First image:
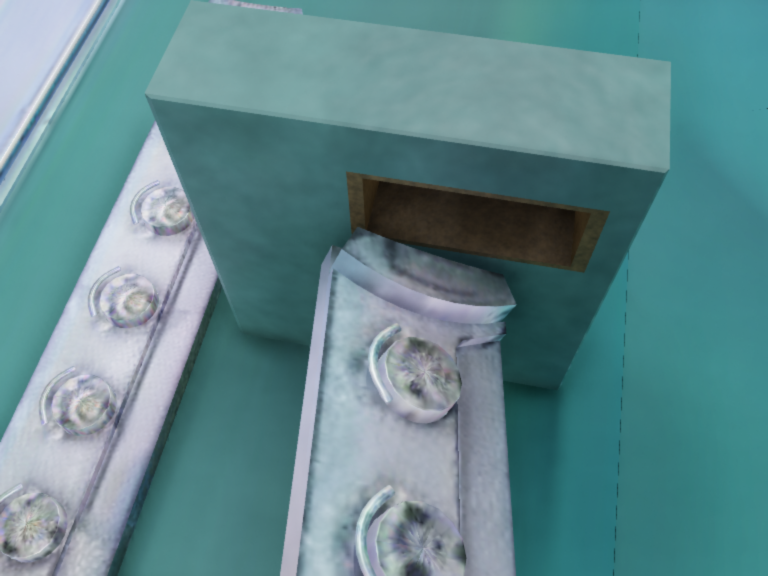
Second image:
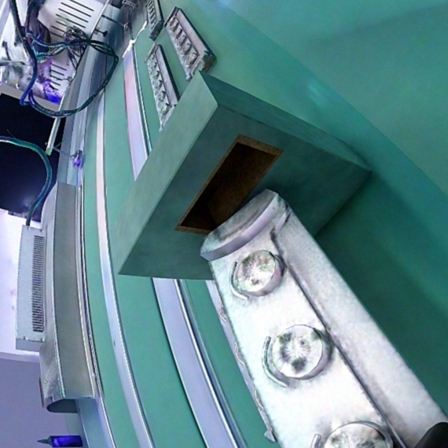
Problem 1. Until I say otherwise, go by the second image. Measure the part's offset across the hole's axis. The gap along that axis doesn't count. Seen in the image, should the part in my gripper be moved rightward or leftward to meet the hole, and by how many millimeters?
Leftward, 1 mm

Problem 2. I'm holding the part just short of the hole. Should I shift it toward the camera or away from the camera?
I should shift it toward the camera.

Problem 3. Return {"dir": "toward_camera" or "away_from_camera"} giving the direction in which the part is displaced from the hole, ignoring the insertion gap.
{"dir": "away_from_camera"}

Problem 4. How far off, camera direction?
15 mm too far from the camera.

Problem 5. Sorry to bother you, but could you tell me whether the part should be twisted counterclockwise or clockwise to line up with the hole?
Counterclockwise

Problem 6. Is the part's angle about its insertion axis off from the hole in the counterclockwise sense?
No.

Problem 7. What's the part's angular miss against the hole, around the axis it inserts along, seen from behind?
23 degrees clockwise

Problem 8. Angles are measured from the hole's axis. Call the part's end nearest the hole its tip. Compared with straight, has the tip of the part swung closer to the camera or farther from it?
farther

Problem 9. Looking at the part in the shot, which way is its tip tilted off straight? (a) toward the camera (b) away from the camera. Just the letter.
b

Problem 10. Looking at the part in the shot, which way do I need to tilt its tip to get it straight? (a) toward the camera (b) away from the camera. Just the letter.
a
